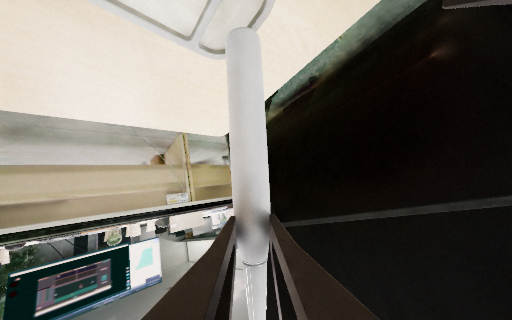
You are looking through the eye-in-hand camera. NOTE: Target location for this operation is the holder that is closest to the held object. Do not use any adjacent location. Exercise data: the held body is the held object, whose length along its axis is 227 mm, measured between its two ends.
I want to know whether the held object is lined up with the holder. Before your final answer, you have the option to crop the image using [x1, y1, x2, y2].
[140, 0, 330, 190]
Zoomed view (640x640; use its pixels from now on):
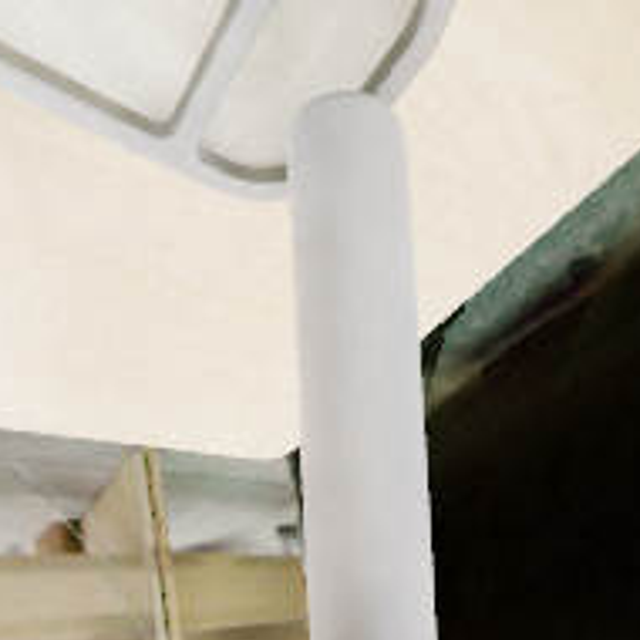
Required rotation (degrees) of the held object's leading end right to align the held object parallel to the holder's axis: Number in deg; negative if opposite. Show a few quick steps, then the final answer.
Leading end at [346, 136]
50 mm back along its center line: [359, 368]
If it were straight, that would be at [401, 339]
The difference has a component of 50.0 px left
At about 5.19 px/mm, that's 50.0 / 5.19 = 9.6 mm
Its back end leans asin(9.6 / 50) = 11° that way, so its leading end points right
Answer: -11
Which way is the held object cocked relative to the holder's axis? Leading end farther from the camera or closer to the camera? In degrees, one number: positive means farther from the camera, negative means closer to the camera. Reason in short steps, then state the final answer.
If it were straight, the held object would be seen about 40° from end-on
It's seen about 50° from end-on
Its back end leans 50 - 40 = 10° farther from the camera, so its leading end points closer to the camera
Answer: -10
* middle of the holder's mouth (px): [317, 70]
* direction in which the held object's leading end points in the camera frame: [-0.06, -0.99, 0.09]
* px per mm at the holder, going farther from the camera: 4.7
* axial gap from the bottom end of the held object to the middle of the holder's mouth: 20.5 mm
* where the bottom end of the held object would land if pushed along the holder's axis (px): [327, 65]
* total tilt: 14°
